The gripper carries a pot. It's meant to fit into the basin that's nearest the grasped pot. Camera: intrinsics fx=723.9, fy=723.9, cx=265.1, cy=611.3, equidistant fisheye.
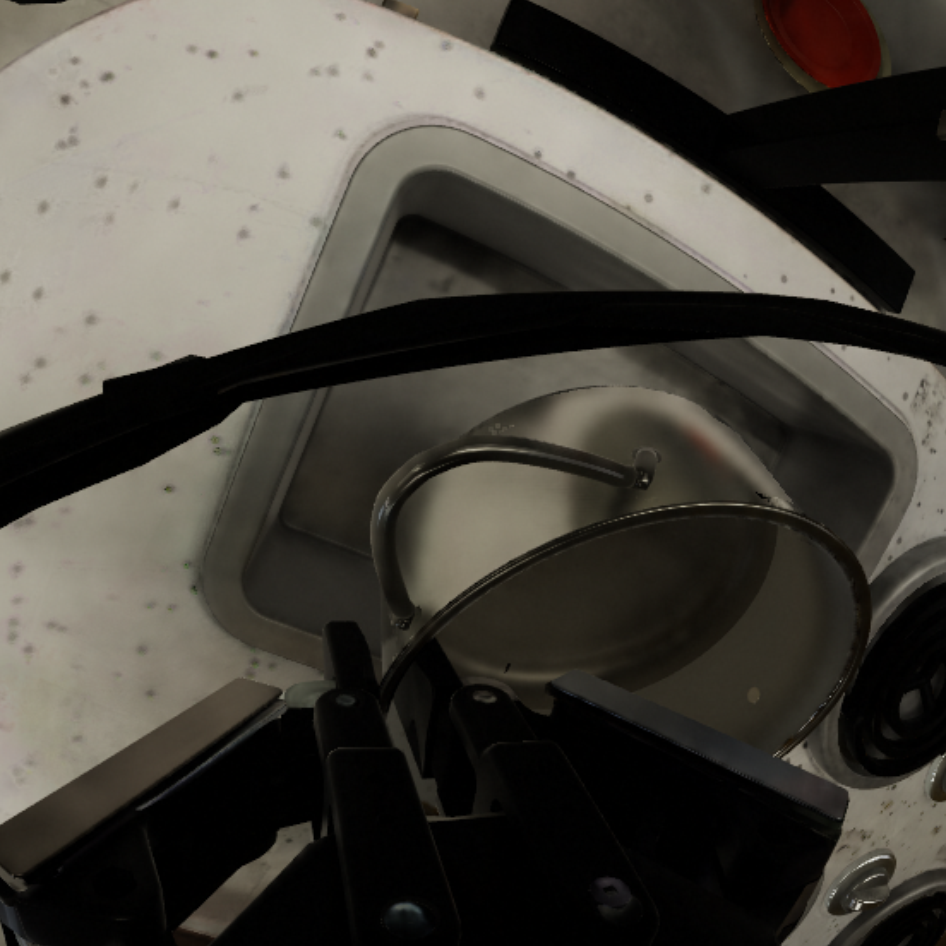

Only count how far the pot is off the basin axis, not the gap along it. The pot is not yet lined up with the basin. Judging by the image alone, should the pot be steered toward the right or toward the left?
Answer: Toward the right

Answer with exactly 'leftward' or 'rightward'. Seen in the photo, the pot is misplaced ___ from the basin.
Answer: leftward

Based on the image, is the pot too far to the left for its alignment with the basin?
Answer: Yes

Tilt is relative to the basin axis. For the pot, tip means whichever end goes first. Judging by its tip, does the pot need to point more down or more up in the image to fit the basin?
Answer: down

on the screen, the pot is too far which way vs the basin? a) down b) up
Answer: b

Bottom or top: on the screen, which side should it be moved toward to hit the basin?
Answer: bottom
